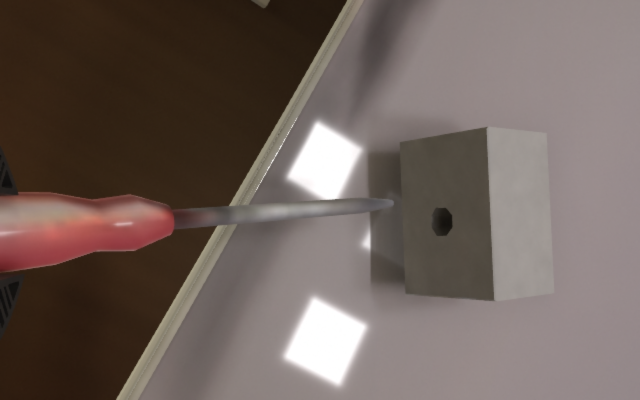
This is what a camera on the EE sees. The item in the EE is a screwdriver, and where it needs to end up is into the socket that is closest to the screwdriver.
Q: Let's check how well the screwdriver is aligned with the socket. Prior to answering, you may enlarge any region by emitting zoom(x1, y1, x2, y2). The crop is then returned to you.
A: zoom(310, 120, 490, 300)
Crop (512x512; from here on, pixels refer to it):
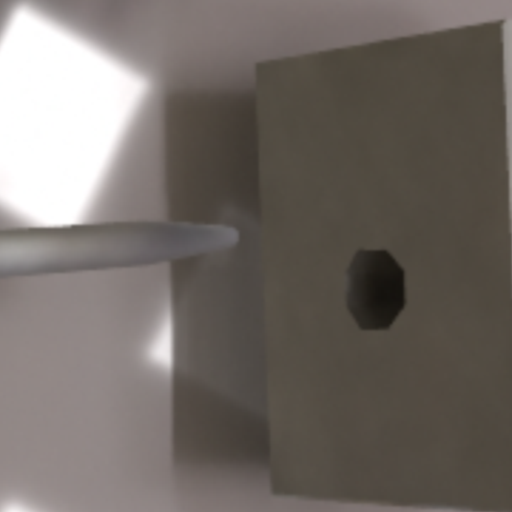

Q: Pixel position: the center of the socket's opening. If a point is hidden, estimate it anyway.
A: (372, 289)

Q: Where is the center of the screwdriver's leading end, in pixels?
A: (233, 236)

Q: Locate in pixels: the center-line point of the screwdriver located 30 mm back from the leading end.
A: (67, 249)

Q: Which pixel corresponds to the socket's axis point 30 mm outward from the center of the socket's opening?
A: (222, 292)

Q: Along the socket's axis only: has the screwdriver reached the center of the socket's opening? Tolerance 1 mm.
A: no

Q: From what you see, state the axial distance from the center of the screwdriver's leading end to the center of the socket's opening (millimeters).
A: 25 mm

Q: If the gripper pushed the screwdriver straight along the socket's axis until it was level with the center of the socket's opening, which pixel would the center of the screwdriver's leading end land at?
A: (357, 236)

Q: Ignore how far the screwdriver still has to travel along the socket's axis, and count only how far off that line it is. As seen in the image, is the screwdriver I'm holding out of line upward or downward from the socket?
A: upward

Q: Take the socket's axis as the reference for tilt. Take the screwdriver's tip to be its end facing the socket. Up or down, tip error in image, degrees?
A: Up 3°

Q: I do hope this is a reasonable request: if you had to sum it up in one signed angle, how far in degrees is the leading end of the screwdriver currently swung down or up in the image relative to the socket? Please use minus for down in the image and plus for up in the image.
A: +3°

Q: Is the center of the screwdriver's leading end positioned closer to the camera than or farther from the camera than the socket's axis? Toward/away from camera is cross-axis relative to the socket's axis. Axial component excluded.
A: farther

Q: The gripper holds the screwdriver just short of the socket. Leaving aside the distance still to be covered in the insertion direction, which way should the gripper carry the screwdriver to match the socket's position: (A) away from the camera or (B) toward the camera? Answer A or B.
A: B

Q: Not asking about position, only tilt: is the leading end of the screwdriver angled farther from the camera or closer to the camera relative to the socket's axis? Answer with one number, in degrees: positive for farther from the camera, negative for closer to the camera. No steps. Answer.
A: +1
